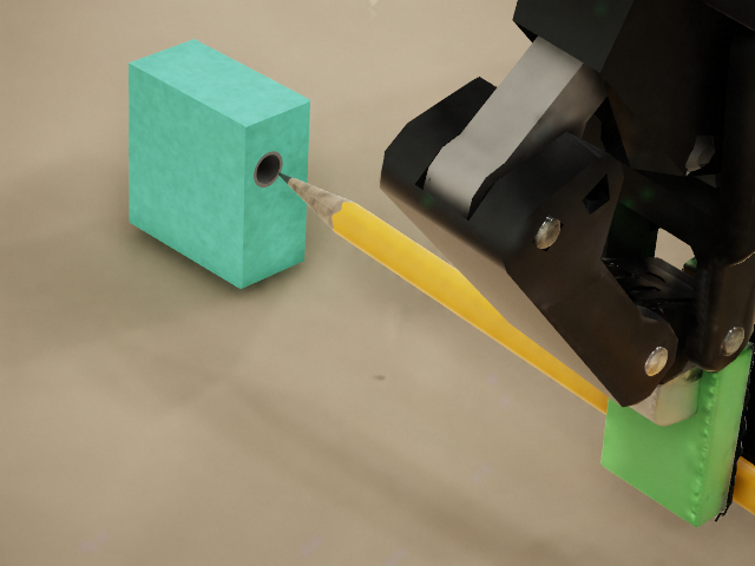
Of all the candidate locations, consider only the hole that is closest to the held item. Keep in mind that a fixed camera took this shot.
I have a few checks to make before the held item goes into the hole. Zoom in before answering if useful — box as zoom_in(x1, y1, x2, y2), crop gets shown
zoom_in(220, 110, 380, 270)
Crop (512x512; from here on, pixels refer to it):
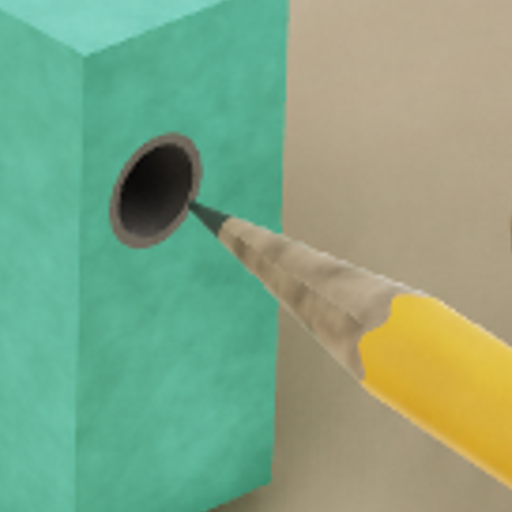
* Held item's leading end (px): (189, 203)
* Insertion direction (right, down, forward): [-0.70, -0.40, 0.60]
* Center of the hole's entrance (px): (155, 191)
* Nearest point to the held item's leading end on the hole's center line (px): (187, 208)
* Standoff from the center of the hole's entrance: 2.9 mm
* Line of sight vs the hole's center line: 50°
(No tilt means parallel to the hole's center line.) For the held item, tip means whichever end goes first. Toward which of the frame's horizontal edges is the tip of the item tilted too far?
Toward the top edge
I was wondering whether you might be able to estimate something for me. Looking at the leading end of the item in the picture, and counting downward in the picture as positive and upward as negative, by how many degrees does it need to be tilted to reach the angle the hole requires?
+4°
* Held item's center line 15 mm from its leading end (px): (348, 309)
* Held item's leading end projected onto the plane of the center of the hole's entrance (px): (158, 186)
